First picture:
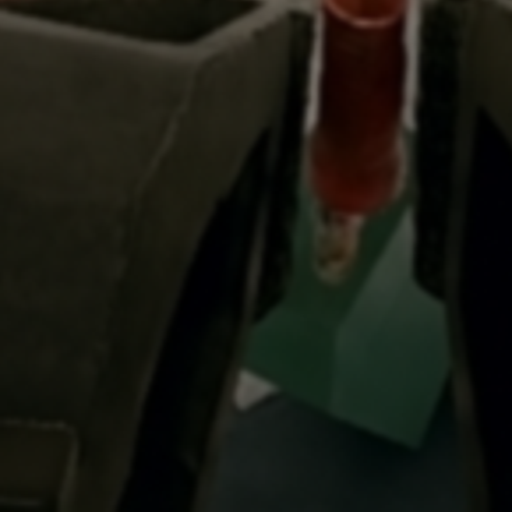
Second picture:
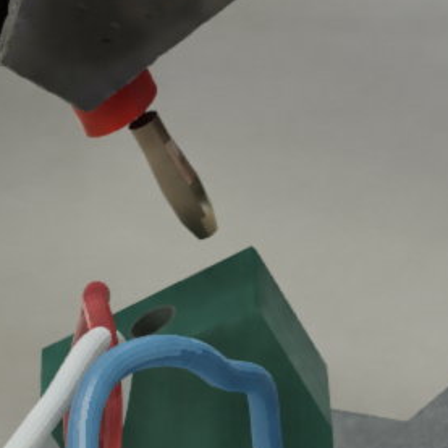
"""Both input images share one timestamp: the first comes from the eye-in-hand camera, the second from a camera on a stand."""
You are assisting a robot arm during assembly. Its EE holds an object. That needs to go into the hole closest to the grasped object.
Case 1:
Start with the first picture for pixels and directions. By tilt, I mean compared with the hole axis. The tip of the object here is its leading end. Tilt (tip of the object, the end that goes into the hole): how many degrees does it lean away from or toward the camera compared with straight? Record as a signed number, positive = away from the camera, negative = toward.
3°

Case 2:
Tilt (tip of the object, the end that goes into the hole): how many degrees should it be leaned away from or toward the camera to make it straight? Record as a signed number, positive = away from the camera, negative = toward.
-3°

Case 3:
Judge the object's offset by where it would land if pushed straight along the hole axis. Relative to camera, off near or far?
Near

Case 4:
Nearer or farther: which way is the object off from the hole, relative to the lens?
Nearer

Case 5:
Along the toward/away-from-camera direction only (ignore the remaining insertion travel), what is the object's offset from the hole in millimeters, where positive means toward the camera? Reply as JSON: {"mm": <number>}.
{"mm": 10}
